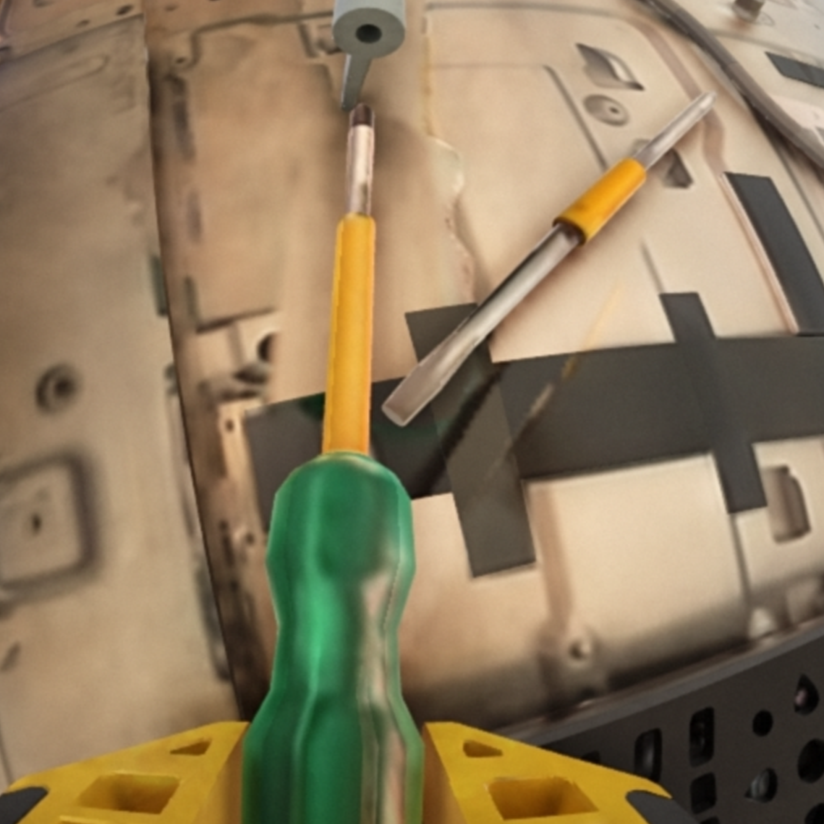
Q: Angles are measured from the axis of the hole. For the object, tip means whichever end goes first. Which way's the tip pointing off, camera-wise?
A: Away from the camera.
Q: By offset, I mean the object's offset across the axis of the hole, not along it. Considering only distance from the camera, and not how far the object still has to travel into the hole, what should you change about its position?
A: Move it closer to the camera
